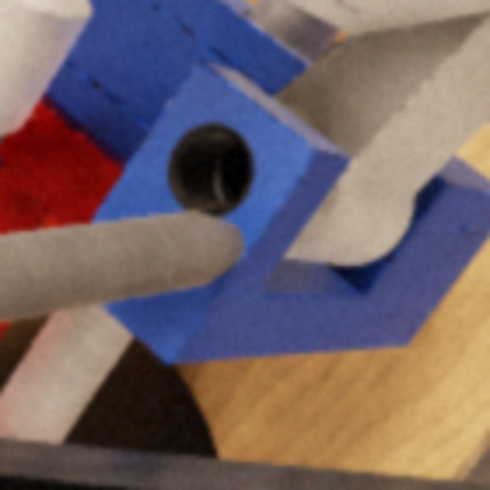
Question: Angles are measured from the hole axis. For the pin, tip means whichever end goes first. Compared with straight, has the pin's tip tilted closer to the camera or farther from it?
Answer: Closer to the camera.
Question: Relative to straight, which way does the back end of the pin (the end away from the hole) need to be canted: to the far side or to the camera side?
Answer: Camera side
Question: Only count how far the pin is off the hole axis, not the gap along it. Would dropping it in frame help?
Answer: No
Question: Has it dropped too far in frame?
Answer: Yes
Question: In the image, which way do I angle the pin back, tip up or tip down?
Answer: Tip down
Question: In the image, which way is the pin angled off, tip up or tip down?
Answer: Tip up
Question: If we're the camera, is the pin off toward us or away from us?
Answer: toward us
